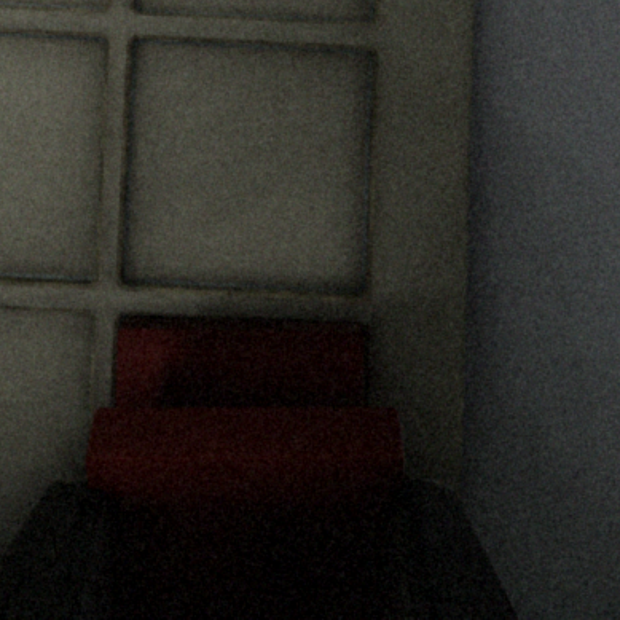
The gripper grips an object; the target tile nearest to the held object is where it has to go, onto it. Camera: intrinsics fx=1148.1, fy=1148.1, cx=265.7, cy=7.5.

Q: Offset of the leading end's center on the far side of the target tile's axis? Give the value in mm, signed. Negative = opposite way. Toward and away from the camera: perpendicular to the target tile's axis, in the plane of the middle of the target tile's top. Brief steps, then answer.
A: Leading end at [248, 508], target tile at [238, 456]
Gap along the axis ≈ 15.9 mm
Pushed straight on, it lands at [249, 450]
Its miss has a component of 5.8 px towards the camera
Scale that way ≈ 10.15 px/mm
Offset = 5.8 / 10.15 = 0.6 mm
Final answer: -0.6
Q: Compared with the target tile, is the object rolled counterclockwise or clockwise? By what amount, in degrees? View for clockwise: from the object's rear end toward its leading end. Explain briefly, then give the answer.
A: Across its leading end, its midline runs from [105, 508] to [392, 508]
Matched to the target tile, that would run from [105, 505] to [392, 511]
So it's rolled about 2° counterclockwise
Final answer: Counterclockwise, 2°
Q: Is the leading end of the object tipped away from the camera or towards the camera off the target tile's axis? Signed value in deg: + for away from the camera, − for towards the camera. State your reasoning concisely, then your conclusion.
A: If it were straight, the object would be seen about 20° from end-on
It's seen about 52° from end-on
Its rear end leans 52 - 20 = 32° away from the camera, so its leading end points towards the camera
Final answer: -32
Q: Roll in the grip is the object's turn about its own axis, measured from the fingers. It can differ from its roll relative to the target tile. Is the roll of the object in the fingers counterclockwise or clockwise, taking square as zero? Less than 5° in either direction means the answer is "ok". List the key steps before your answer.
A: Across its leading end, its midline runs from [105, 508] to [392, 508]
Square in the fingers, that would run from [105, 504] to [392, 511]
So it's rolled about 2° counterclockwise
Final answer: ok
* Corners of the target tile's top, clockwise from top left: [116, 326], [365, 331], [361, 587], [108, 583]
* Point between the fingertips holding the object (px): [248, 525]
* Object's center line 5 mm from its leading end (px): [247, 559]
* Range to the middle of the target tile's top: 12.4 cm
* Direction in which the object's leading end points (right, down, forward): [0.01, -0.48, 0.88]
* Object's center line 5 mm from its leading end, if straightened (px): [248, 530]
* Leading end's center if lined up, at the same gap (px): [236, 514]
